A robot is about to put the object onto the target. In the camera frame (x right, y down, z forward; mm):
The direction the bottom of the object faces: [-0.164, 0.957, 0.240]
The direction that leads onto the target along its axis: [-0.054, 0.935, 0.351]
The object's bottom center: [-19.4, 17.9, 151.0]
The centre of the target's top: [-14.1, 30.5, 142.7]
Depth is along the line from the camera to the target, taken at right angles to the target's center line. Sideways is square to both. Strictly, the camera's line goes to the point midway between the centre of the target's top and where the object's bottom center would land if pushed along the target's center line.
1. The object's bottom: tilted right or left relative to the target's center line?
left
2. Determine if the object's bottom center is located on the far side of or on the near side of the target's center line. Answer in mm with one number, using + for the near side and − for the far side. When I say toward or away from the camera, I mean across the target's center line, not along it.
-12.6
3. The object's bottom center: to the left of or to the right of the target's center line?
left
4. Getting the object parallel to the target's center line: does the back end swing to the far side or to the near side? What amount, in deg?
6° to the near side
